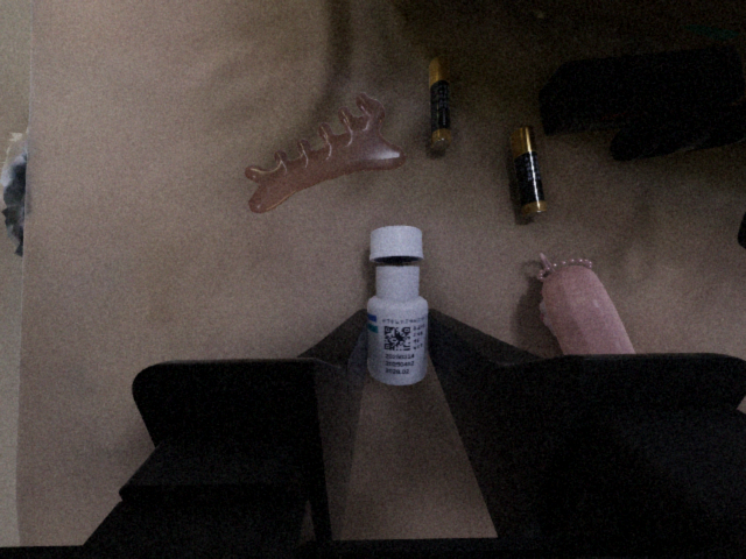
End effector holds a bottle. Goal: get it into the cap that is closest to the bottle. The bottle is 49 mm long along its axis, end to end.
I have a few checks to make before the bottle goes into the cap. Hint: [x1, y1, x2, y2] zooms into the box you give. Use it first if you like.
[280, 220, 470, 410]
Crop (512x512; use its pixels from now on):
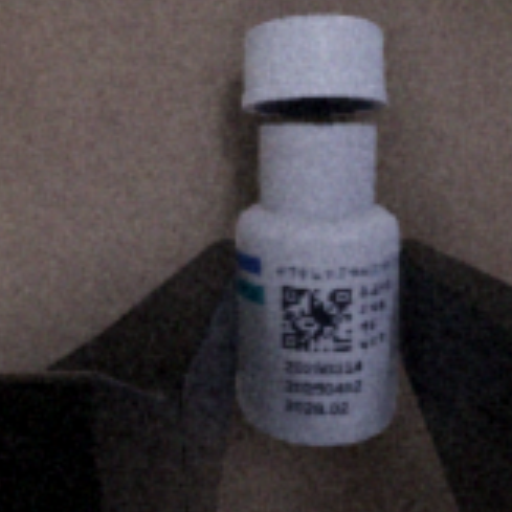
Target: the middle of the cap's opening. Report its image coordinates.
(314, 107)
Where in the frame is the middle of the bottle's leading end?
(316, 125)
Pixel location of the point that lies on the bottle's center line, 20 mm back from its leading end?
(316, 245)
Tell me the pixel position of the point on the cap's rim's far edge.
(314, 115)
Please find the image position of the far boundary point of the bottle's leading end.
(316, 124)
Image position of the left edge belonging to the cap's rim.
(253, 109)
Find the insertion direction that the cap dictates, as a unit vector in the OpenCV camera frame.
[-0.01, -1.00, 0.06]
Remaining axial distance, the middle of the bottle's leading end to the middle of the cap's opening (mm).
3.6 mm
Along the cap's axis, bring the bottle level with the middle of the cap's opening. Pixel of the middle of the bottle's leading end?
(316, 103)
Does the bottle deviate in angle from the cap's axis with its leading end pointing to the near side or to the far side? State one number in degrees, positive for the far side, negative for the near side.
-8
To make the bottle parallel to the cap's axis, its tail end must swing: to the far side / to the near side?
Near side
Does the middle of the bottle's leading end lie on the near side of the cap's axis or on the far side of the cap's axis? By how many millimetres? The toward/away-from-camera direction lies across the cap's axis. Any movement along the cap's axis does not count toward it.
Can't tell exactly from this view: probably between 19.0 mm to the near side and 2.0 mm to the near side. I'd look again from closer, or from another side.
